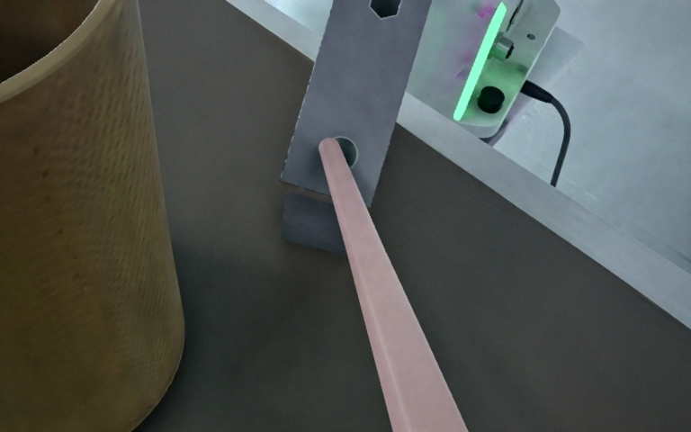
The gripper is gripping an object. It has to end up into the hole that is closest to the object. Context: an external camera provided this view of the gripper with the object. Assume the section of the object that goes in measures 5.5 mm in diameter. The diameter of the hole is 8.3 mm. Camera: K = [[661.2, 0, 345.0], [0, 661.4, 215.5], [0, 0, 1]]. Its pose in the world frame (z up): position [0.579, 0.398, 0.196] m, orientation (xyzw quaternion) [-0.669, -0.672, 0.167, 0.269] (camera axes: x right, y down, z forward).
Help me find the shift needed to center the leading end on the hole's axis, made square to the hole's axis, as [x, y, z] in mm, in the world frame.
[1.2, 3.1, -0.5]
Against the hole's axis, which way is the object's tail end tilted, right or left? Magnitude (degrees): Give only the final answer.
right, 4°
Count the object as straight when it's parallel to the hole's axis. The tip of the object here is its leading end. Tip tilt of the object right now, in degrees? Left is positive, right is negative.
+4°
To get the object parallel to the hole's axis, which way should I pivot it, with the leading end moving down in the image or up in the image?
down
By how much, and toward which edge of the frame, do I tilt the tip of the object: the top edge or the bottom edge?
22° toward the bottom edge
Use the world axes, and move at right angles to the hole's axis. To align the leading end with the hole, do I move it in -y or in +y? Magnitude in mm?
+y, 3.1 mm
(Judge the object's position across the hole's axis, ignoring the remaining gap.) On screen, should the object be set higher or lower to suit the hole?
lower
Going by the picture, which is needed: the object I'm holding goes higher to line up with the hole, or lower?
lower
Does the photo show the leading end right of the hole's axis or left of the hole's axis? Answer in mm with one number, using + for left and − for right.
3.1
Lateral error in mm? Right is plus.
-3.1 mm
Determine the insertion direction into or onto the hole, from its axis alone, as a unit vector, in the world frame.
[-0.57, 0.09, -0.81]
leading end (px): [328, 146]
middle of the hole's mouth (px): [340, 154]
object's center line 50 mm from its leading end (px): [354, 218]
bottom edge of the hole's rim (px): [340, 170]
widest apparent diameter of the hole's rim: 33 px
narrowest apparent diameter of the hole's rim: 32 px
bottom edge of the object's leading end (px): [328, 156]
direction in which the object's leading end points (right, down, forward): [-0.11, -0.36, 0.93]
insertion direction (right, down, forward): [-0.05, 0.01, 1.00]
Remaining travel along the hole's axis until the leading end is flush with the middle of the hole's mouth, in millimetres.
Hard to tell from nearly end-on: probably 0 to 15 mm. A side view would help.
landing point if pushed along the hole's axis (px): [328, 148]
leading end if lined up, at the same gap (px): [340, 152]
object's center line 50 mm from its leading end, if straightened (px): [335, 112]
